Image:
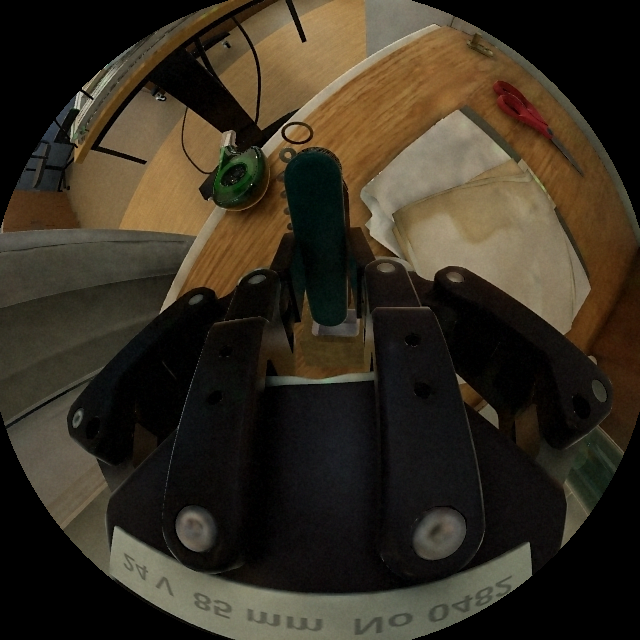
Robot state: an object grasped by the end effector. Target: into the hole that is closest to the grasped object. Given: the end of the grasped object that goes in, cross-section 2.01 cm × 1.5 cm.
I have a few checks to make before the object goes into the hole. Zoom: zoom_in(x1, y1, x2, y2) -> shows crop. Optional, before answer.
zoom_in(220, 170, 400, 350)
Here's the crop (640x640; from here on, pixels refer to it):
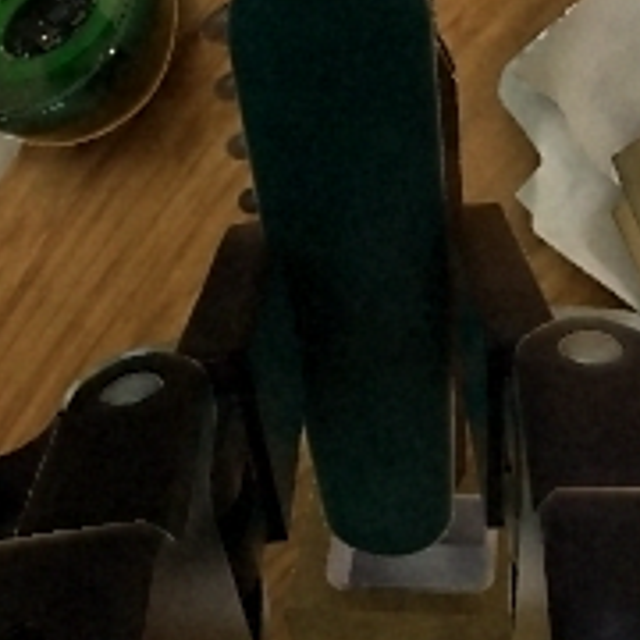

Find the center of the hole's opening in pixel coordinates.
x=413, y=540

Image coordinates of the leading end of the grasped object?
x=394, y=526

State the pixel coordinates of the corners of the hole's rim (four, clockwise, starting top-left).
x=347, y=496, x=490, y=499, x=487, y=589, x=330, y=584

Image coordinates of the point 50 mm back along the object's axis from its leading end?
x=360, y=264

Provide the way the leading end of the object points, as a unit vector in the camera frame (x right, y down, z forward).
[0.11, 0.62, 0.77]

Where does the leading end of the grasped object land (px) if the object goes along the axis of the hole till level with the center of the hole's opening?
x=396, y=543

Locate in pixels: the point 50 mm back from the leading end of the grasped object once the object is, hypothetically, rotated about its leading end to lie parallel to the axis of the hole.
x=363, y=249

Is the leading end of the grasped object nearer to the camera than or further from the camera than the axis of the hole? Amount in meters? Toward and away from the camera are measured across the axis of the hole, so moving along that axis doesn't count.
Nearer, 0.0004 m

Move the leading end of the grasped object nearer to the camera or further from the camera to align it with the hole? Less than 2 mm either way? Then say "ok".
ok

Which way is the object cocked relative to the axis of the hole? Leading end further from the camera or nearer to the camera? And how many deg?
Further, 4°

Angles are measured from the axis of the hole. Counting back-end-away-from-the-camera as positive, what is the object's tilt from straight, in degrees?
-4 degrees

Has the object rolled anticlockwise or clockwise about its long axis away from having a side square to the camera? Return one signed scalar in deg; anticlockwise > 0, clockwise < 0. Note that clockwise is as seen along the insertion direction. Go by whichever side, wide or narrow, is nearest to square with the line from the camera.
-9

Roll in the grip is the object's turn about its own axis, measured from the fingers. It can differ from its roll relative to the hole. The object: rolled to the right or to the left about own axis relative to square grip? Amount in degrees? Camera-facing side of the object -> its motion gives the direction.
Left, 6°

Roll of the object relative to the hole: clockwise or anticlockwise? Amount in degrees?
Anticlockwise, 2°

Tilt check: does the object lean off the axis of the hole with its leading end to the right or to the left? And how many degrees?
Right, 1°

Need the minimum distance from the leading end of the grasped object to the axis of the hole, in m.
0.0030 m

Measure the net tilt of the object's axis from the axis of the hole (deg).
4°
